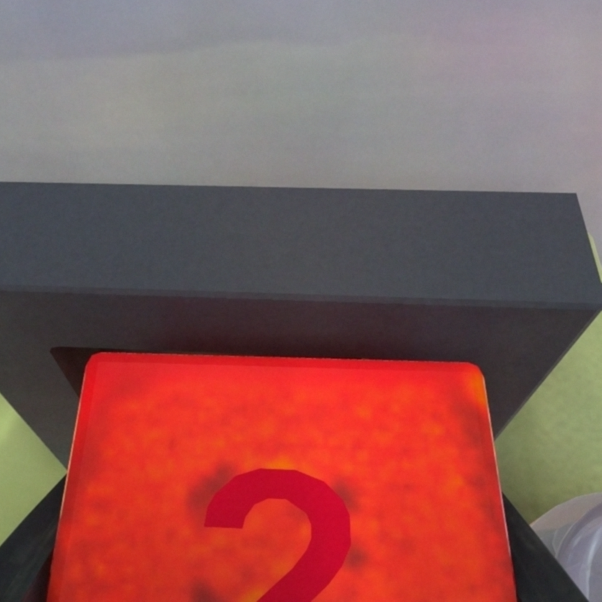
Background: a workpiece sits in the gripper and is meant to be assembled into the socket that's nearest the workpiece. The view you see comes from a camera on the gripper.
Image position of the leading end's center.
(279, 412)

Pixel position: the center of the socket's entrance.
(222, 413)

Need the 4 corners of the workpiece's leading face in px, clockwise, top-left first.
(88, 346), (481, 357), (412, 458), (148, 448)

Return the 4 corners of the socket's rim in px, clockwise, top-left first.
(46, 346), (384, 359), (352, 462), (111, 450)

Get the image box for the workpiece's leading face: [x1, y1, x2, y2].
[88, 346, 481, 458]

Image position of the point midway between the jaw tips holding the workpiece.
(278, 461)

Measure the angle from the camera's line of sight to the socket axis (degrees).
70

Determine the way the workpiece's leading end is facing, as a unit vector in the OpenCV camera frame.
[0.05, -0.85, 0.53]

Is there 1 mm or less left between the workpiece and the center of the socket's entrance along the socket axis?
No

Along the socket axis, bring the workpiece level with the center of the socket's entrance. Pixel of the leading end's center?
(280, 376)

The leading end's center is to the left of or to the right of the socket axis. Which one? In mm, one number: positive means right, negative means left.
+11.8

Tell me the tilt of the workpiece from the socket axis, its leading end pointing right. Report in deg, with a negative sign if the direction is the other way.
-1

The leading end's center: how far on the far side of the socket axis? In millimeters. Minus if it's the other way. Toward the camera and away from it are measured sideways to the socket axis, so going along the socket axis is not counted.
-22.6

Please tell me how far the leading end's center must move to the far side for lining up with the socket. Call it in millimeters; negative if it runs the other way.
+22.6

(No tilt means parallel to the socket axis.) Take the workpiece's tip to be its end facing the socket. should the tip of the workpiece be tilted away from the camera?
yes

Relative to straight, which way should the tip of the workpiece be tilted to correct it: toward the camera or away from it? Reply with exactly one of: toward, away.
away
